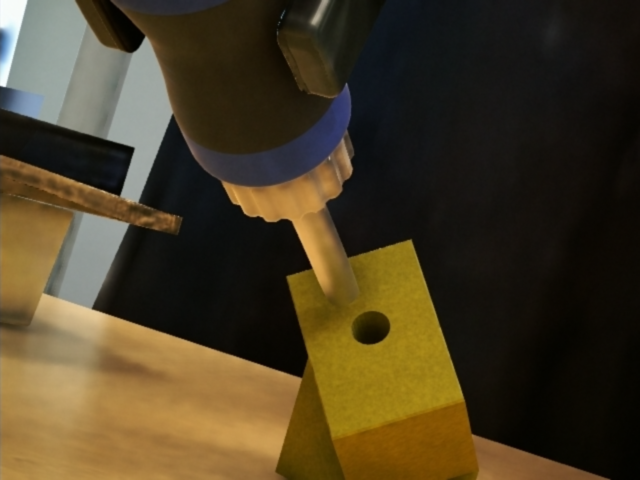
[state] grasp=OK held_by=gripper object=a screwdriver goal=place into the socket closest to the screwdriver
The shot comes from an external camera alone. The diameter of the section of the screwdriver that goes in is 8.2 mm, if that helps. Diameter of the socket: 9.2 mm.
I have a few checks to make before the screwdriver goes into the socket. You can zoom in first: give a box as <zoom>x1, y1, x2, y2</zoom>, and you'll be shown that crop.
<zoom>270, 210, 440, 380</zoom>
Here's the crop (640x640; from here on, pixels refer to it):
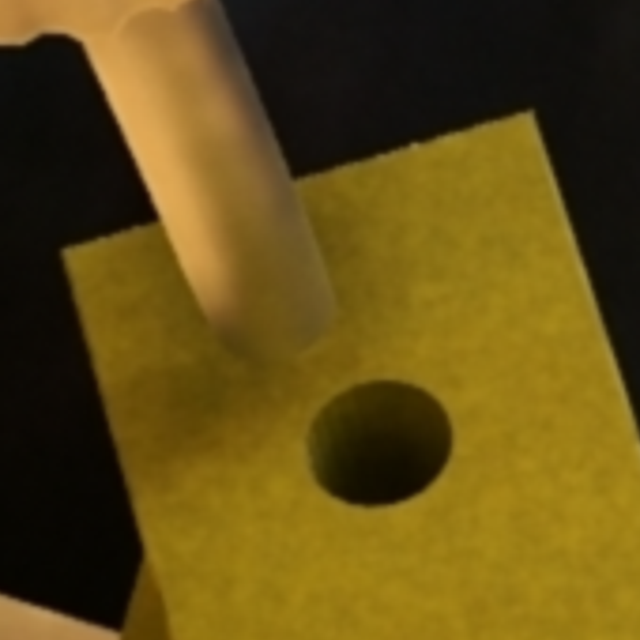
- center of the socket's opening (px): [378, 443]
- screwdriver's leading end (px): [272, 310]
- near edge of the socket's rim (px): [396, 505]
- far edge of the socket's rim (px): [361, 381]
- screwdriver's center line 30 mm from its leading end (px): [165, 55]
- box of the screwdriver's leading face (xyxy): [211, 256, 334, 365]
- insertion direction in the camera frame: [0.16, 0.54, 0.83]
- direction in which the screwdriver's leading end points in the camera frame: [0.22, 0.52, 0.83]
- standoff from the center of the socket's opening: 7 mm
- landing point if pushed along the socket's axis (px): [289, 366]
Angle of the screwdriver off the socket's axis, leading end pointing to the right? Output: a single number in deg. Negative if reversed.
3.5
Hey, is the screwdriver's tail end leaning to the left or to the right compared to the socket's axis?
left
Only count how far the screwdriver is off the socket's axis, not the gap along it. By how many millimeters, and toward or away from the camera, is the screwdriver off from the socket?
7 mm away from the camera.
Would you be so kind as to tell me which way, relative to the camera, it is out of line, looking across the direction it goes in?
Away from the camera
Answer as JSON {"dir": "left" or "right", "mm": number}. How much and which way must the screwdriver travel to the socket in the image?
{"dir": "right", "mm": 4}
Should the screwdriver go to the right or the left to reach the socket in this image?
The right
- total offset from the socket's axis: 8 mm
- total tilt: 3.5°
